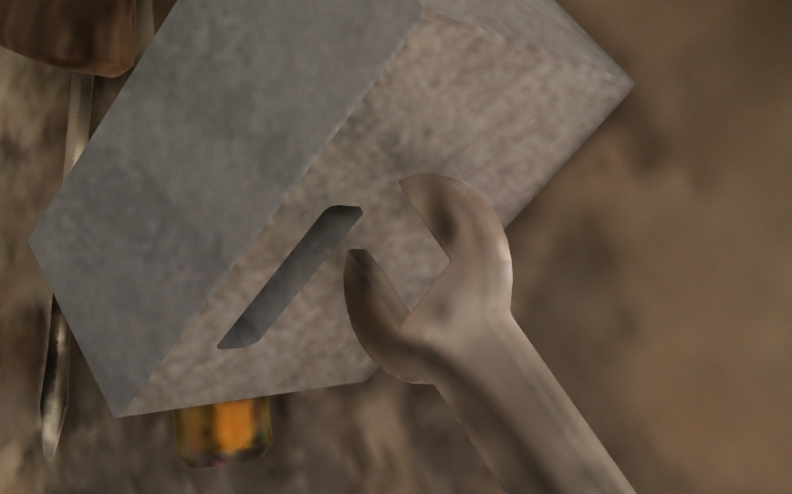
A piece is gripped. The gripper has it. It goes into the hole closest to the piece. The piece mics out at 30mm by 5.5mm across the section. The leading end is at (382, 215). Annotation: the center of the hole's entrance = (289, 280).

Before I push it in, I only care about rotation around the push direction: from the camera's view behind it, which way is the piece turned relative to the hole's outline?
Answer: Counterclockwise

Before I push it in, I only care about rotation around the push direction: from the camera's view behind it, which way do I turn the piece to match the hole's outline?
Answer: Clockwise

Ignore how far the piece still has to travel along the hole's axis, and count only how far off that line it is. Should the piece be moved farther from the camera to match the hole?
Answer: Yes

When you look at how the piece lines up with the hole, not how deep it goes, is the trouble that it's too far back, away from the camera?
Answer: No

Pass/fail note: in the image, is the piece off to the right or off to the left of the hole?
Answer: Off to the right

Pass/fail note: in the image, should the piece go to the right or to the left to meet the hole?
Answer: To the left

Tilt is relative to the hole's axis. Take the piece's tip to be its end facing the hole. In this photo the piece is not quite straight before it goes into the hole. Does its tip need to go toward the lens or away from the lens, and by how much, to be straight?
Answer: Toward the lens, 4°

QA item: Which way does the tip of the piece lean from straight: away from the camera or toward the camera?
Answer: The tip leans 4° away from the camera.

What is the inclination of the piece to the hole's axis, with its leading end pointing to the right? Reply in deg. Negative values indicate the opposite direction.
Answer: 1

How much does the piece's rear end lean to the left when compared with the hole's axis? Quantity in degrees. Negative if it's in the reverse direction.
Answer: 1
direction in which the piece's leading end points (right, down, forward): [-0.50, -0.69, 0.52]
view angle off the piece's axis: 58°
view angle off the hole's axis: 63°
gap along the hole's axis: 3 mm
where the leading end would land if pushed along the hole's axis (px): (372, 201)
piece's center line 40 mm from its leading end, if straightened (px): (540, 432)
